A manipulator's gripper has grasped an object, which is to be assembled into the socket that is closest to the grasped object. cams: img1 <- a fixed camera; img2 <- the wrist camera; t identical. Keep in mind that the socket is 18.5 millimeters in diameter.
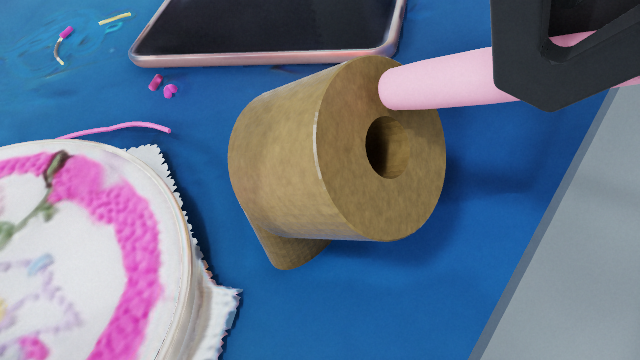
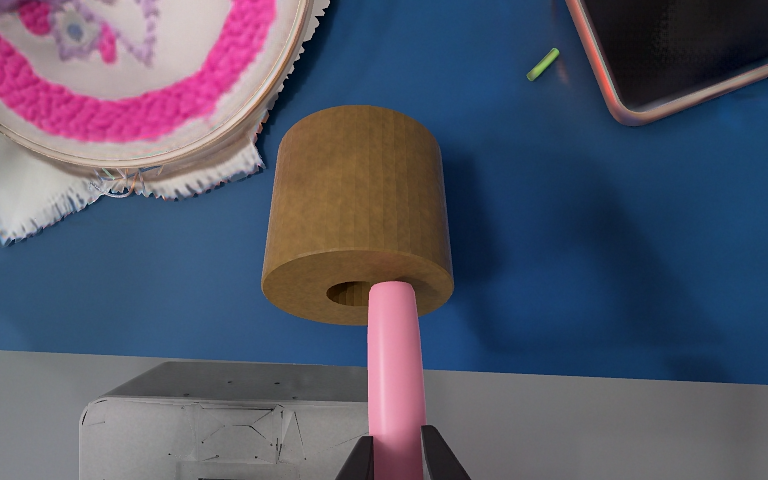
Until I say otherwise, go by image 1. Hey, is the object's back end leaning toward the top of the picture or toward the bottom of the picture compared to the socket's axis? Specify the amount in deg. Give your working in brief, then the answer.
Leading end at [389, 90]
20 mm back along its center line: [451, 81]
If it were straight, that would be at [446, 73]
The difference has a component of 8.3 px toward the bottom of the picture
At about 3.93 px/mm, that's 8.3 / 3.93 = 2.1 mm
Its back end leans asin(2.1 / 20) = 6° that way, so its leading end points toward the top of the picture
So: Down, 6°

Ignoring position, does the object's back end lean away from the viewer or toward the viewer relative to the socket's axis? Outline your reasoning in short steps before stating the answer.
If it were straight, the object would be seen about 48° from end-on
It's seen about 53° from end-on
Its back end leans 53 - 48 = 5° away from the viewer, so its leading end points toward the viewer
So: Away

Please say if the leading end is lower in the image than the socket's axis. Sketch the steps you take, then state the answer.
Leading end at [389, 90], socket at [388, 147]
Gap along the axis ≈ 3.7 mm
Pushed straight in, it lands at [380, 92]
Its miss has a component of 55.2 px toward the top of the picture
Scale that way ≈ 3.43 px/mm
Offset = 55.2 / 3.43 = 16.1 mm
So: No
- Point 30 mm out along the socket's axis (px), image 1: [477, 132]
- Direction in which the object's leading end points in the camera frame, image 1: [-0.70, -0.02, 0.71]
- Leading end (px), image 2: [391, 287]
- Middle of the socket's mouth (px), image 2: [358, 294]
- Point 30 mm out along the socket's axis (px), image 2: [356, 403]
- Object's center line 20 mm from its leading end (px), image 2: [395, 366]
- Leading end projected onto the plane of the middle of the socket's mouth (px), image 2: [391, 274]
